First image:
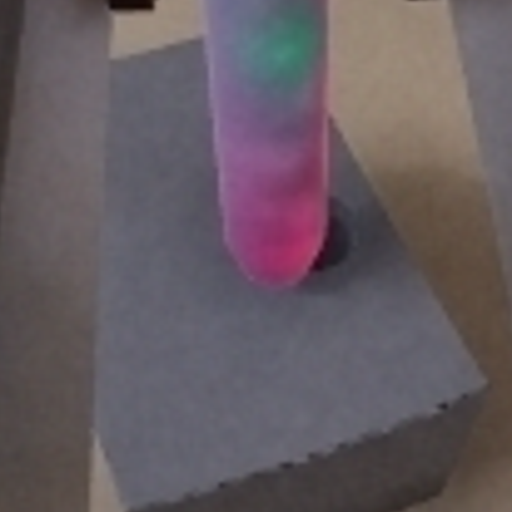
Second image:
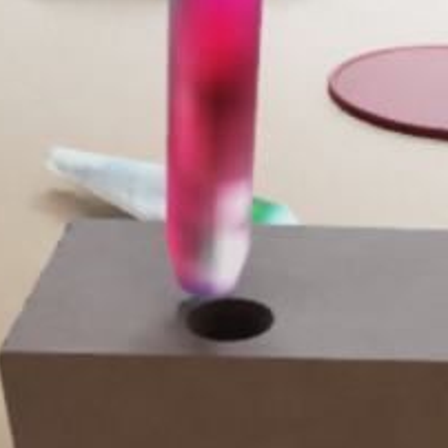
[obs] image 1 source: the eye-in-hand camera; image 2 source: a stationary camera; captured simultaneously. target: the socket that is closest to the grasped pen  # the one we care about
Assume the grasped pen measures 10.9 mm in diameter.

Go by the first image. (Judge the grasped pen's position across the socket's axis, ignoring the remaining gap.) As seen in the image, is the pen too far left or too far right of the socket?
Too far left
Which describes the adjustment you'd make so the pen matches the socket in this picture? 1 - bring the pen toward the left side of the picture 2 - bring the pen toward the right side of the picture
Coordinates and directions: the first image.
2
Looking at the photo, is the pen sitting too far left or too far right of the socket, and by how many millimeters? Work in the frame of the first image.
Too far left, 3.6 mm
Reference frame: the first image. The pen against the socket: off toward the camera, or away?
toward the camera
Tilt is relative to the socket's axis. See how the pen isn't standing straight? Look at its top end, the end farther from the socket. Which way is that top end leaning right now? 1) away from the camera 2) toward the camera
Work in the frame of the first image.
1
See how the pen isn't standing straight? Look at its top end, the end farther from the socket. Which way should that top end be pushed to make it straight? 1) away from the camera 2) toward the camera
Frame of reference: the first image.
2
